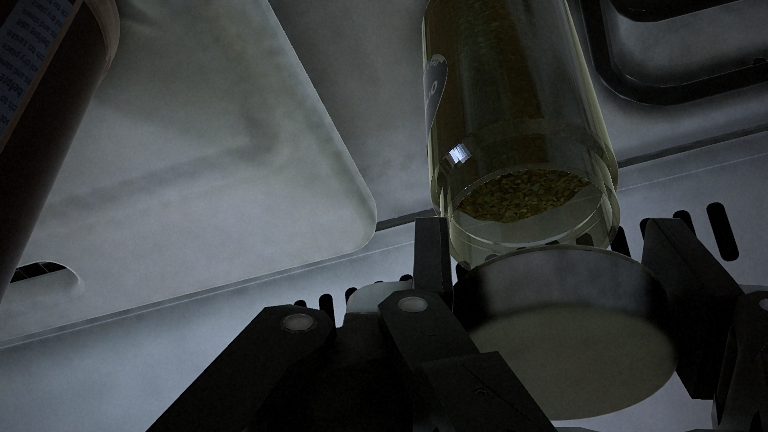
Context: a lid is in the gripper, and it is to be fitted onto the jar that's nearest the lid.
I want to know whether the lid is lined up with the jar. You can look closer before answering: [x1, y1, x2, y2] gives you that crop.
[350, 42, 740, 432]
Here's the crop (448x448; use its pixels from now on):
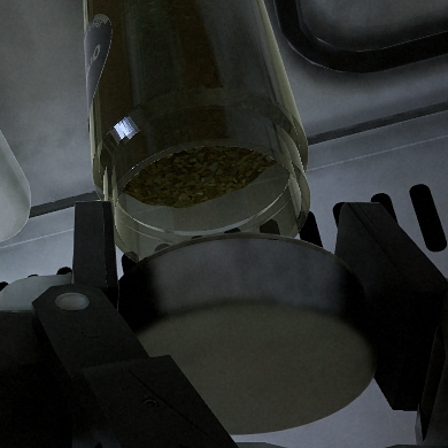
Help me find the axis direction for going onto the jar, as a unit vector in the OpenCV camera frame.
[0.01, -0.72, 0.69]
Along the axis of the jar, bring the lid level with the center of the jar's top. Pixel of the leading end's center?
[216, 219]
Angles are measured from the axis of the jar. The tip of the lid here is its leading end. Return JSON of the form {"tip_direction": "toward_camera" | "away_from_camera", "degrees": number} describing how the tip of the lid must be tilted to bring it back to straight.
{"tip_direction": "away_from_camera", "degrees": 1.6}
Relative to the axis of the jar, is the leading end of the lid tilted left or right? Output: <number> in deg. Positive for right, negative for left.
+2.8
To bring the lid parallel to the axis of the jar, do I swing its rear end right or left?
Right
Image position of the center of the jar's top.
[206, 214]
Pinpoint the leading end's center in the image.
[232, 310]
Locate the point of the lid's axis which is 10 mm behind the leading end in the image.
[238, 358]
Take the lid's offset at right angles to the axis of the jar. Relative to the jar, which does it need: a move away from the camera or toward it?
toward
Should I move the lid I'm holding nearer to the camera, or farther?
I should move it nearer.
